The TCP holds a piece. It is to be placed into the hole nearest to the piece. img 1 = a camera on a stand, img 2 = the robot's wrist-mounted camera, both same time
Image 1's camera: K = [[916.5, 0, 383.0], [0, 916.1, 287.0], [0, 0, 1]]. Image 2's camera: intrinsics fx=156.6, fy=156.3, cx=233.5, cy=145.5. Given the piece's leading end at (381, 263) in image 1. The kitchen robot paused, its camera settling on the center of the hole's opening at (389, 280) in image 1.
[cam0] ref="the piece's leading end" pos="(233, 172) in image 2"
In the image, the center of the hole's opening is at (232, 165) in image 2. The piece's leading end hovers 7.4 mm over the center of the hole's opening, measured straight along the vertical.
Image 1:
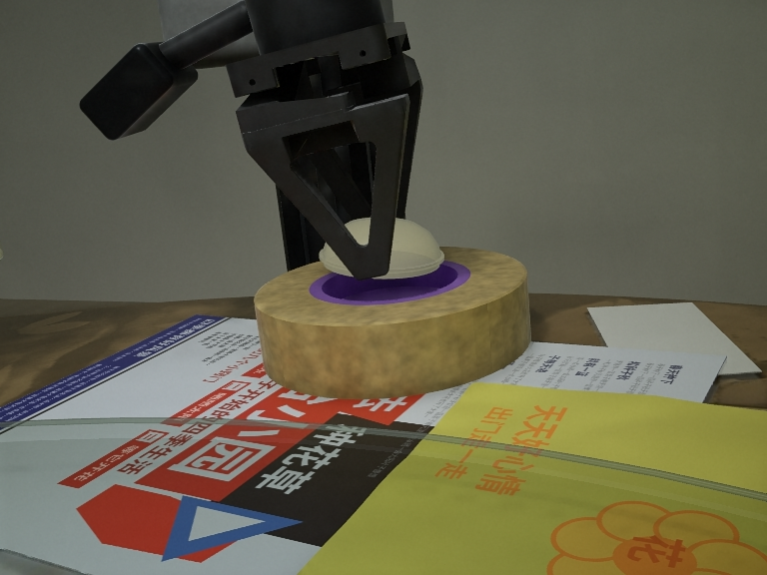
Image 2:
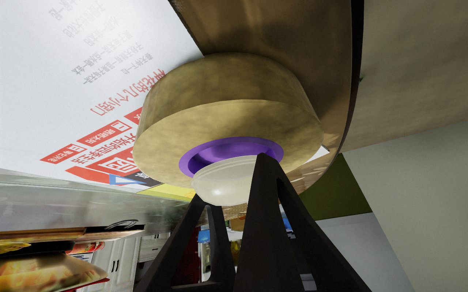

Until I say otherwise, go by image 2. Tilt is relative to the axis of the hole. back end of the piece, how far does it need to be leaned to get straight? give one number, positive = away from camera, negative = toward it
-4.2°
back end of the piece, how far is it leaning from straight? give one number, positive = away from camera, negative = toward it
+4.2°
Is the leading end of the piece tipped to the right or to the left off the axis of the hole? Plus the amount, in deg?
5.1° left
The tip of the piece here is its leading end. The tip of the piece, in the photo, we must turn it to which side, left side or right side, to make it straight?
right
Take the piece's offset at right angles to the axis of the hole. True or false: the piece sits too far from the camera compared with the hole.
False
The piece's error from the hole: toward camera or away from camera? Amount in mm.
Toward camera, 5 mm.
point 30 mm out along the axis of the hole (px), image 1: (382, 216)
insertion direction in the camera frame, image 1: [0.10, 0.96, 0.27]
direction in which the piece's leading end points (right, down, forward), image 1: [-0.01, 0.96, 0.28]
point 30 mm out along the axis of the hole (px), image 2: (237, 207)
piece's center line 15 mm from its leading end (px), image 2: (238, 194)
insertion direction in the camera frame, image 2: [-0.12, -0.86, 0.50]
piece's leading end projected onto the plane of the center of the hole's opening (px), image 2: (232, 162)
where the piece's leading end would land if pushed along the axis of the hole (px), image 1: (383, 278)
